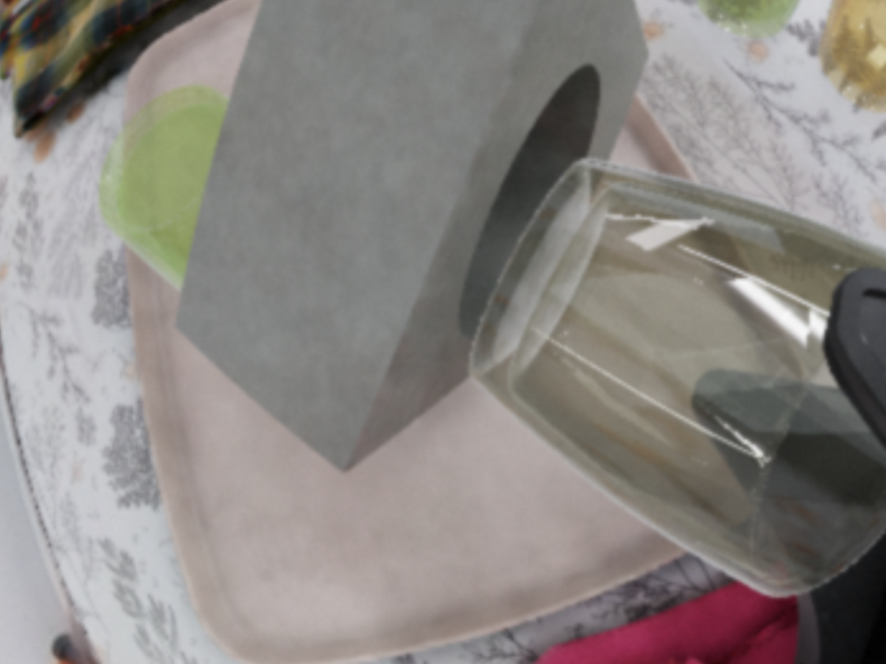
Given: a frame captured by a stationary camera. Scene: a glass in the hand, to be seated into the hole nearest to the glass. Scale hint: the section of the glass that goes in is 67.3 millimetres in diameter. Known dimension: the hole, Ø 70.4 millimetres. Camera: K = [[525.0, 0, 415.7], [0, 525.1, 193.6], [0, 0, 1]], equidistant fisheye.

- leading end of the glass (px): (535, 271)
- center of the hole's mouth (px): (539, 207)
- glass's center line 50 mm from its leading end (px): (739, 375)
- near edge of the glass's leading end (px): (502, 265)
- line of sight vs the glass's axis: 78°
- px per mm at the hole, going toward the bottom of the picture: 4.2
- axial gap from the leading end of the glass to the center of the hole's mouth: 7 mm
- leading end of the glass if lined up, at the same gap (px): (567, 220)
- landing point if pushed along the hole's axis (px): (506, 257)
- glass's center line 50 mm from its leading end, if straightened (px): (738, 374)
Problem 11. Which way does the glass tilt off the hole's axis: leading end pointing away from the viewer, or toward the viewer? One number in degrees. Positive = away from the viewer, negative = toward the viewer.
+2
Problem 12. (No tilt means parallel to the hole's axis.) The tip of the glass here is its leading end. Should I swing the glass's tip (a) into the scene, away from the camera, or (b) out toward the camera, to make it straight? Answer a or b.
b
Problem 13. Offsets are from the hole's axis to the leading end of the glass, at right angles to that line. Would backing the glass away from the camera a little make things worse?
No
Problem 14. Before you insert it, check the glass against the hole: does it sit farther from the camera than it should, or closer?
Closer
